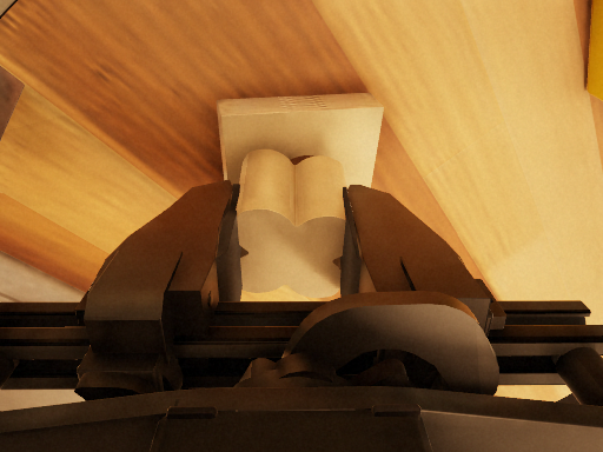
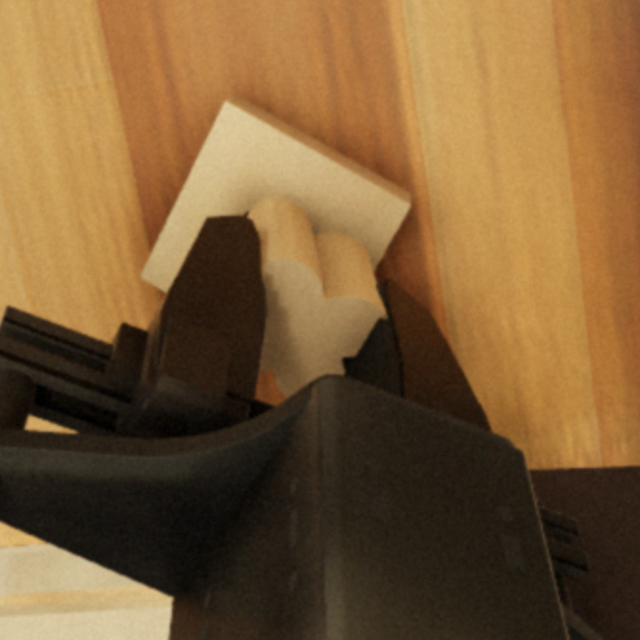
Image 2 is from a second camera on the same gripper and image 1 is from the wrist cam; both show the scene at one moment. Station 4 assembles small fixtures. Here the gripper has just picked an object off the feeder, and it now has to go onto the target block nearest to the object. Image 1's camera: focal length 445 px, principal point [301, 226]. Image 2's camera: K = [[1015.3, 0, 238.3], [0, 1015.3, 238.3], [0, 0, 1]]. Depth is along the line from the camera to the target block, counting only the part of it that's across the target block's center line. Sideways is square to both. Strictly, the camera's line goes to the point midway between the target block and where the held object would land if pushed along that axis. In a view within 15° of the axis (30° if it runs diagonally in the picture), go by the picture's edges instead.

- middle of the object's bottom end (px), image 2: [288, 267]
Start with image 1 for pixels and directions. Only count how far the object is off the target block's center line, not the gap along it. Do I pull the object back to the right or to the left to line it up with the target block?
right
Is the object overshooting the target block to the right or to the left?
left
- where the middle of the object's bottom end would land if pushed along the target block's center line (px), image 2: [291, 259]
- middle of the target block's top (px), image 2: [270, 244]
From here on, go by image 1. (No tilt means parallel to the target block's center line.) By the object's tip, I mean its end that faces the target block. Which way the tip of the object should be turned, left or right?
It should be turned to the left.
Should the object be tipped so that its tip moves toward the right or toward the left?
Its tip should move toward the left.
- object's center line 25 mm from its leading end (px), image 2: [298, 331]
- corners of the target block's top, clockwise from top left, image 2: [224, 100], [416, 201], [313, 378], [135, 282]
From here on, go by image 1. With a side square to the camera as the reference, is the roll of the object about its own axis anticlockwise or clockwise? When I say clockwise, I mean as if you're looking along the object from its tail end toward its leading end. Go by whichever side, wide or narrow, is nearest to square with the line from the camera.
clockwise
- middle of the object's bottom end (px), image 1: [290, 192]
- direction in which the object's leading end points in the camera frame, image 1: [-0.03, -0.61, 0.79]
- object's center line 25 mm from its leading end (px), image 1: [290, 253]
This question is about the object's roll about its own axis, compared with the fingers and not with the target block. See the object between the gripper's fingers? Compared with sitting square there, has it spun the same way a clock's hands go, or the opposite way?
It has spun the same way as a clock's hands, by 7°.
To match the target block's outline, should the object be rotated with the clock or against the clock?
against
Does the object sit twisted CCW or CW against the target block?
It sits twisted 7° CW.
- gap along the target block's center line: 5.3 mm
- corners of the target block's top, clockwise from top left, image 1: [220, 116], [386, 101], [364, 229], [232, 250]
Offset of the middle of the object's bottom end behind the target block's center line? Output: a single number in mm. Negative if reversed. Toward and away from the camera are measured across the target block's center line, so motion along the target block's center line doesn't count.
-2.7
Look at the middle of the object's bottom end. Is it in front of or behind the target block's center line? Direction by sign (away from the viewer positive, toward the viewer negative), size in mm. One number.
-2.7
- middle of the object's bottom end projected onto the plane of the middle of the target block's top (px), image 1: [285, 181]
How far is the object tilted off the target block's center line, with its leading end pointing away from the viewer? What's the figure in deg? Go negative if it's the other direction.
8
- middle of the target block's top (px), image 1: [303, 181]
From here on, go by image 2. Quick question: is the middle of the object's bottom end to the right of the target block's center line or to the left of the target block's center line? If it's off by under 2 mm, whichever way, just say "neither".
right
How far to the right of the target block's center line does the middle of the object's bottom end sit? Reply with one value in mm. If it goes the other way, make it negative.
5.3
